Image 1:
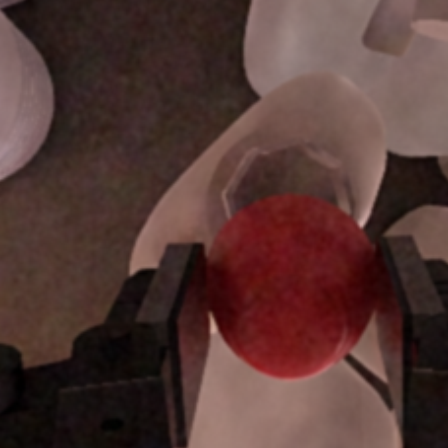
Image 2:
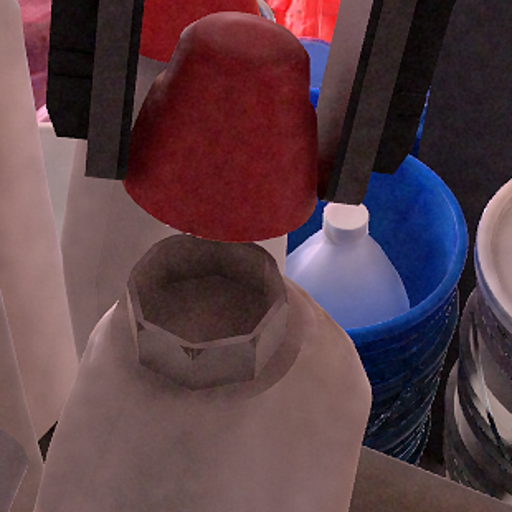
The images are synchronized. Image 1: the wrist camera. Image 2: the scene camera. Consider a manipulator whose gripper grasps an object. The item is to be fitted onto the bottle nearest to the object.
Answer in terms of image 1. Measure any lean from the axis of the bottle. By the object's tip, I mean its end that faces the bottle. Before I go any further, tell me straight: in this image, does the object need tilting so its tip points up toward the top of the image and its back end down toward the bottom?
No
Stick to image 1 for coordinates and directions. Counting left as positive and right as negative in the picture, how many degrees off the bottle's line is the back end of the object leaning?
10°
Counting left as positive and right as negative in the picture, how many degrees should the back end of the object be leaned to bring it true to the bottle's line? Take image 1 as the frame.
-10°
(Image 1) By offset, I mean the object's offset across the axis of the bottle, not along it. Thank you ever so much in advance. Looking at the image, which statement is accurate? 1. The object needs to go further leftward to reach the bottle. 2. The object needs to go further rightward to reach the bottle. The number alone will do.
2
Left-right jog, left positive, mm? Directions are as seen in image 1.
-2 mm
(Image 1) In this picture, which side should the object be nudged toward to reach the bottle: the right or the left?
It should be nudged toward the right.
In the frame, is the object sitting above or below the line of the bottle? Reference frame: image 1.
Below
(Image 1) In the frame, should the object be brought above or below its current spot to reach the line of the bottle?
Above
